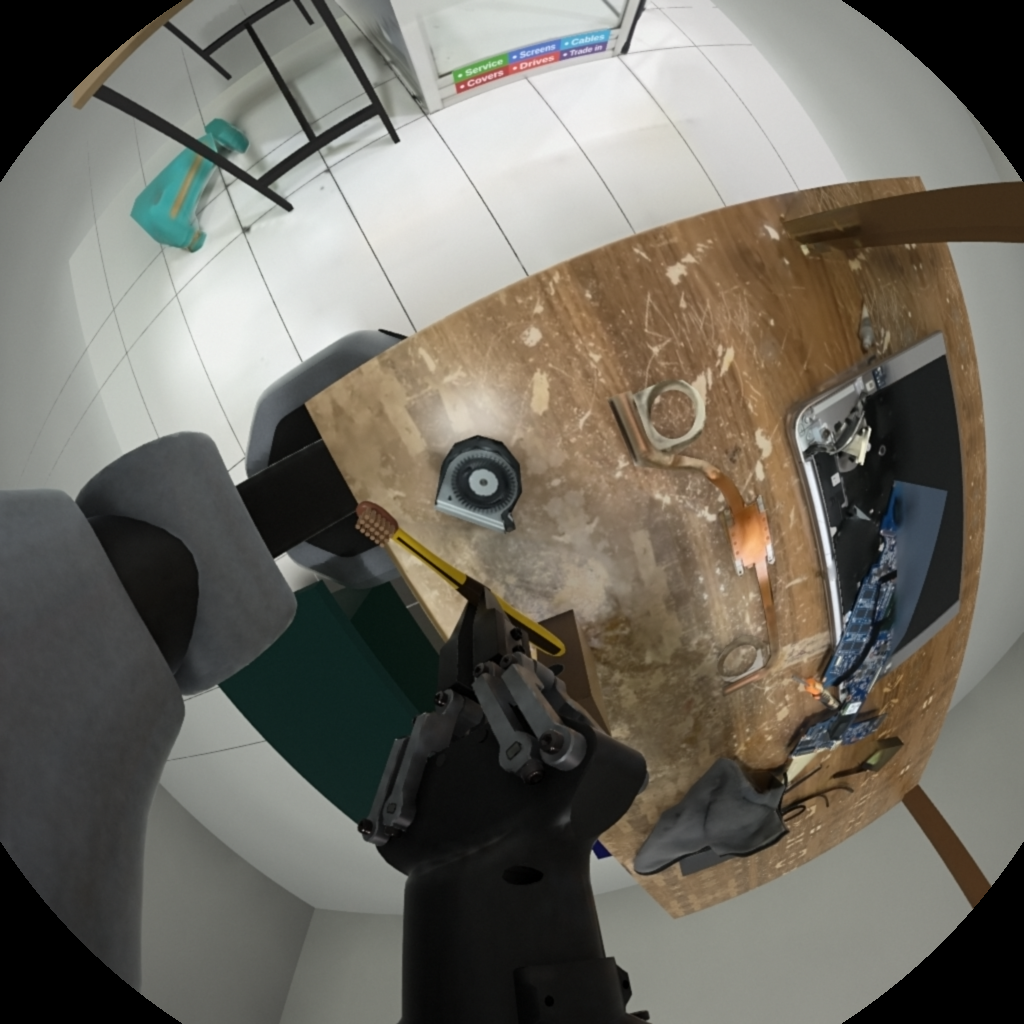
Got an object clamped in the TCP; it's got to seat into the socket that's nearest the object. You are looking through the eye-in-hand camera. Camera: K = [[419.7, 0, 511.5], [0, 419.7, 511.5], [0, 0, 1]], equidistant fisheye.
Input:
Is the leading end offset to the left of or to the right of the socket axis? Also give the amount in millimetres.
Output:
Right, 9.4 mm

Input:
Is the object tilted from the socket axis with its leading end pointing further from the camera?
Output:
Yes

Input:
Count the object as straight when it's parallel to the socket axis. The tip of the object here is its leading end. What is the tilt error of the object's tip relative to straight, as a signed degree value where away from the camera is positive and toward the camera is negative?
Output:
+12°

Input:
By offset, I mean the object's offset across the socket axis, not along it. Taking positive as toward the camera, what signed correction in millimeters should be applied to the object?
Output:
-4.0 mm

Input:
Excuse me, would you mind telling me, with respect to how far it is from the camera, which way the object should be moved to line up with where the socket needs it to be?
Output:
Farther from the camera

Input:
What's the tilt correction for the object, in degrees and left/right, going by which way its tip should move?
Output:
21° left

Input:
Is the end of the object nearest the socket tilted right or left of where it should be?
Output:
right
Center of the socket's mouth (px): [553, 670]
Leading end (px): [562, 652]
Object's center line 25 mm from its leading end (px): [534, 634]
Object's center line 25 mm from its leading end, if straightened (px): [546, 619]
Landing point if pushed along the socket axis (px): [569, 667]
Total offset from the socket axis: 10.2 mm
